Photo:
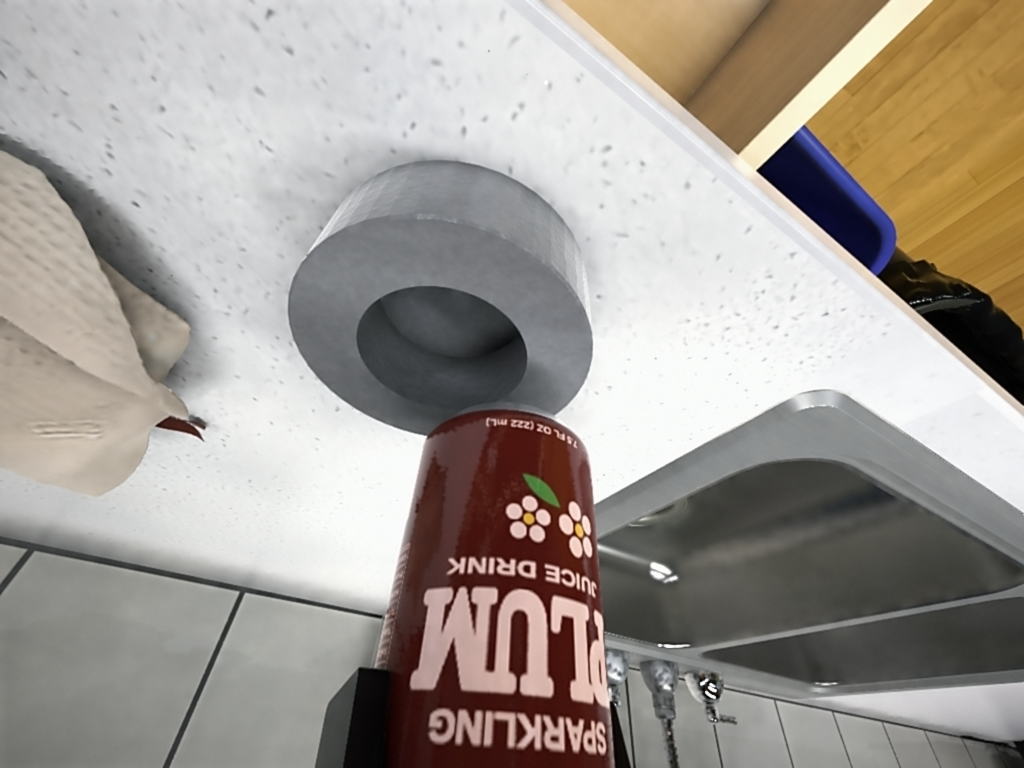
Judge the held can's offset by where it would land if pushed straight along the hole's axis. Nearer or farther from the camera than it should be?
farther

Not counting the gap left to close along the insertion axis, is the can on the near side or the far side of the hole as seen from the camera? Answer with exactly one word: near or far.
far

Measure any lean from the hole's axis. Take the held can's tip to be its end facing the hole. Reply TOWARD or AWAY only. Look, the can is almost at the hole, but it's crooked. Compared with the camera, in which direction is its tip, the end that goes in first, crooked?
TOWARD

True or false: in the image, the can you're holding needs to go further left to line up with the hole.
True

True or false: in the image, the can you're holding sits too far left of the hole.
False

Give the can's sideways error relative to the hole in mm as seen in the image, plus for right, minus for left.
+27 mm
